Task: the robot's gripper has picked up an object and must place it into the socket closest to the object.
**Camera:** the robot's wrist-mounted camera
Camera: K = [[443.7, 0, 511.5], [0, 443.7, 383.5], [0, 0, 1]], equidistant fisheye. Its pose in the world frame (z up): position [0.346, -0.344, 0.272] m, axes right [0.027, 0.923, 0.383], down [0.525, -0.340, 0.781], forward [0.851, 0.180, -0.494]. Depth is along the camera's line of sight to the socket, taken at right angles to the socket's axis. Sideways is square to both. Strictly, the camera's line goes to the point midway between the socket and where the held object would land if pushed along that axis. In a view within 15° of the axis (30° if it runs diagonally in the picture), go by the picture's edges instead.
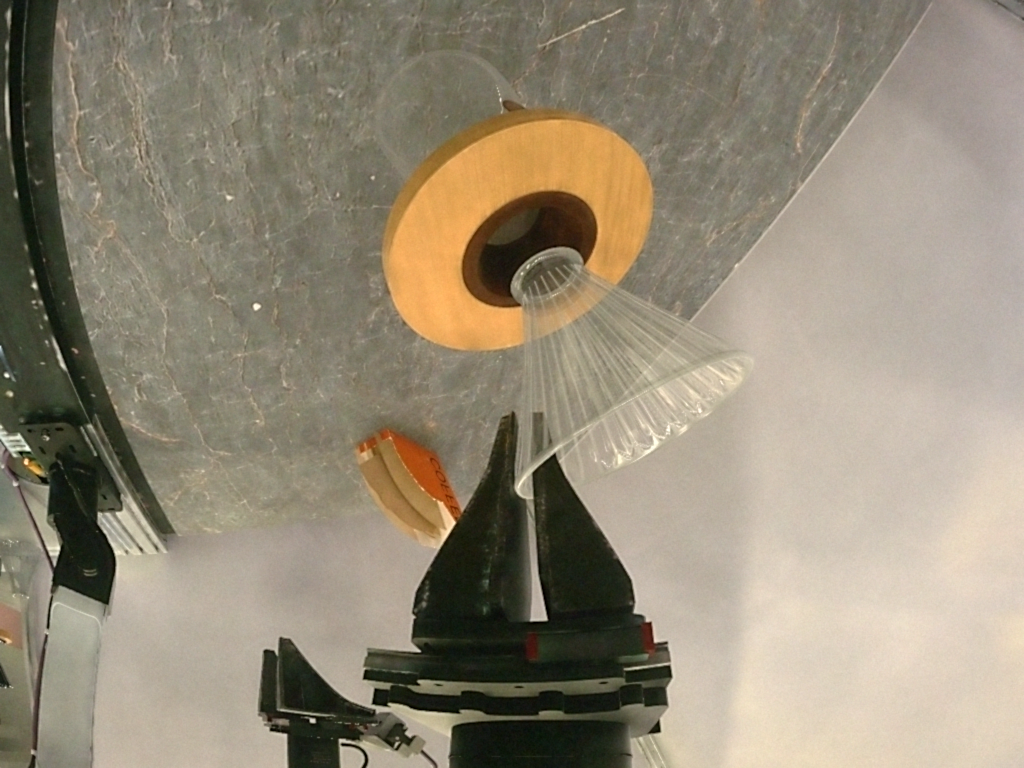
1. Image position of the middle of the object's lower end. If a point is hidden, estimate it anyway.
(546, 275)
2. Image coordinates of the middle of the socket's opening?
(533, 254)
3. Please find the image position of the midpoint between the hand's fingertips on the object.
(529, 440)
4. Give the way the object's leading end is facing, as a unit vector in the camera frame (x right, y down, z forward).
[-0.39, -0.82, 0.42]
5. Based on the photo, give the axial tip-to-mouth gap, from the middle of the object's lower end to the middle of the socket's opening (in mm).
4 mm
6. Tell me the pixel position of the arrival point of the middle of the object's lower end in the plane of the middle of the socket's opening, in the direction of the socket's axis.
(542, 268)
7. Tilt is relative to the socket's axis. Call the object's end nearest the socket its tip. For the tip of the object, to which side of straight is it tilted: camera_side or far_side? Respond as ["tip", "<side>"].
["tip", "camera_side"]
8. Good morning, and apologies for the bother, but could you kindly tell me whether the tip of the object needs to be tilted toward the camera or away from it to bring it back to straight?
Away
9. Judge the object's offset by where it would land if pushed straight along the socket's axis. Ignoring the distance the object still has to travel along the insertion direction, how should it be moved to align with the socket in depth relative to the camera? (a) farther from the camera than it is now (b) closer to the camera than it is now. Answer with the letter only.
b
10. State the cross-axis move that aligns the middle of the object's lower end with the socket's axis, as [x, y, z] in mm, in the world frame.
[-10.0, -4.4, 0.0]
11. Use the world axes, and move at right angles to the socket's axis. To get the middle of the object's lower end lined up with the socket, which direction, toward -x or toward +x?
-x
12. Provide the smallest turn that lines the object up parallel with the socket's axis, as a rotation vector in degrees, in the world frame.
[0, -5, 0]
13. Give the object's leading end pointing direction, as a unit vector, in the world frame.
[-0.08, -0.01, -1.00]
